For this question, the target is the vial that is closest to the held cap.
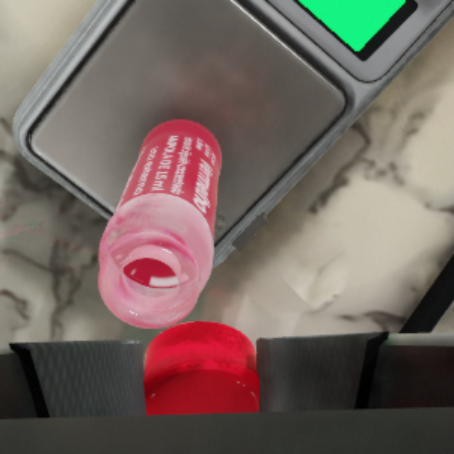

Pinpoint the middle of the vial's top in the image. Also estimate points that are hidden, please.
(147, 287)
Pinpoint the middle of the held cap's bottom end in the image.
(200, 357)
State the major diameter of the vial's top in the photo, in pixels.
103 px
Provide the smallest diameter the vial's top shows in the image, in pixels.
89 px
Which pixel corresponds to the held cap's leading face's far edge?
(190, 391)
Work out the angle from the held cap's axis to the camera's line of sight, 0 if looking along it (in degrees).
51°
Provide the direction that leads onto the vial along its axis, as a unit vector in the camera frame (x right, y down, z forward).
[0.11, -0.37, 0.92]
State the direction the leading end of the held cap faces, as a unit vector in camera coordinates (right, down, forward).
[0.01, -0.61, 0.79]
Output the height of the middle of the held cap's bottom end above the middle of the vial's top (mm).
7 mm
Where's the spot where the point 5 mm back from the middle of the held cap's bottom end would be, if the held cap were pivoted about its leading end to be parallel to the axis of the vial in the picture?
(198, 378)
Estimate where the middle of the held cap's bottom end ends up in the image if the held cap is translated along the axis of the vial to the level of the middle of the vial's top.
(202, 330)
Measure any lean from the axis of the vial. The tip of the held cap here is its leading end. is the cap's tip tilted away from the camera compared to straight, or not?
no
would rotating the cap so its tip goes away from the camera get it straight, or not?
yes
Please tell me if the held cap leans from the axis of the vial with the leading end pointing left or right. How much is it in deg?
Left, 8°
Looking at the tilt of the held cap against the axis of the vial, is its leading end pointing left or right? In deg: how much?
Left, 8°
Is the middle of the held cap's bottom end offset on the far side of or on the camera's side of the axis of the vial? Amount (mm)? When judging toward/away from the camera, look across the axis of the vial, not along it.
Far side, 6 mm
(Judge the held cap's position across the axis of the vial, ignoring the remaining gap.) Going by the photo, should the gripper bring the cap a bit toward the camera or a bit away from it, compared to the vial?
A bit toward the camera, 6 mm.
